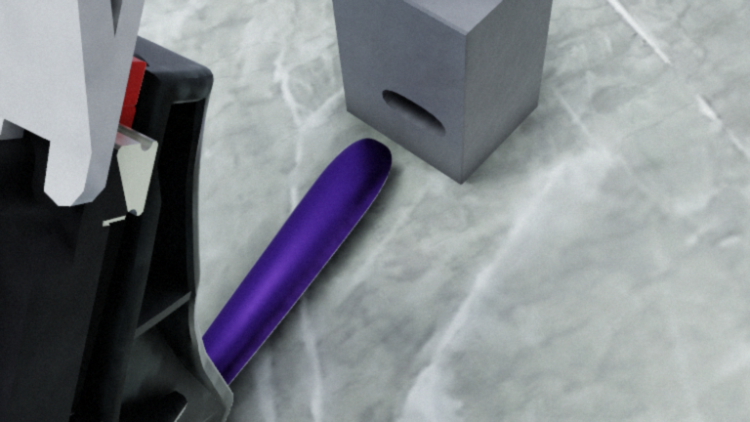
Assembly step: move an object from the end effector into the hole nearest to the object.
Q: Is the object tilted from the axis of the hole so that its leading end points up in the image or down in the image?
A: Up
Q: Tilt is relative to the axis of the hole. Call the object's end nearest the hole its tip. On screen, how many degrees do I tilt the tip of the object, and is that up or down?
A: 8°, down
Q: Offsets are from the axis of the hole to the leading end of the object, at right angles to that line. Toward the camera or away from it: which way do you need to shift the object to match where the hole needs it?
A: Toward
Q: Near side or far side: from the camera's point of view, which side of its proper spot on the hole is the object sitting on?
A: Far side
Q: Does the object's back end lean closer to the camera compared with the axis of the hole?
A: Yes
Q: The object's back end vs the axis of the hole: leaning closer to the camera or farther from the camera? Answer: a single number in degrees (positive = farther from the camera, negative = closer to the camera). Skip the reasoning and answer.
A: -4
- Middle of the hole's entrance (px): [413, 113]
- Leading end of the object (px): [378, 143]
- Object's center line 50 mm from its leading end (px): [277, 278]
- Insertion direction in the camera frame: [0.66, -0.65, 0.38]
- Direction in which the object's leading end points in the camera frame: [0.53, -0.73, 0.43]
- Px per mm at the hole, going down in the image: 3.7
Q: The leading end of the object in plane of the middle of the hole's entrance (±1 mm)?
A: No
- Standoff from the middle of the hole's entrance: 7.3 mm
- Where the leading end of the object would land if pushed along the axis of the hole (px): [395, 127]
